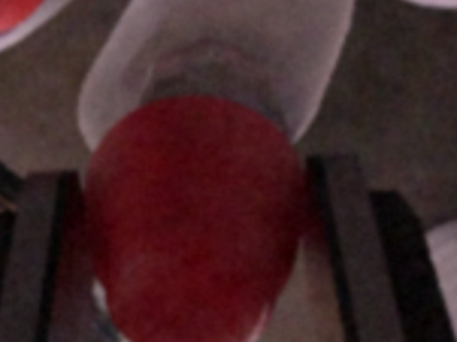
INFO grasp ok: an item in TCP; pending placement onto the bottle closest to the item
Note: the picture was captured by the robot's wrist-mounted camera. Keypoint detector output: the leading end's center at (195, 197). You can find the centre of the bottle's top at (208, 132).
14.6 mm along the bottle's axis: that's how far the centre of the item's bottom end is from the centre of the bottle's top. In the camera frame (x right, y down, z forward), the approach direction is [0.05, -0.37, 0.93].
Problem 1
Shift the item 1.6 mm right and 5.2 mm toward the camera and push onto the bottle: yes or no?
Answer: Yes. It's already straight, so go ahead.
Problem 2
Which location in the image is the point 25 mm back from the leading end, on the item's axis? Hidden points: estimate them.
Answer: (189, 291)
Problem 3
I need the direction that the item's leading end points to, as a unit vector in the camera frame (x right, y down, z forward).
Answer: [0.05, -0.37, 0.93]
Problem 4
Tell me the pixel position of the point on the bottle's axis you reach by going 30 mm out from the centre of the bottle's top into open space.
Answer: (205, 217)
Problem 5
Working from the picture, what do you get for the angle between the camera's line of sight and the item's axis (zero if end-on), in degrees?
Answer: 28 deg
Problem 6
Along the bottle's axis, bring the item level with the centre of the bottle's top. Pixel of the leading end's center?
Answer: (197, 158)
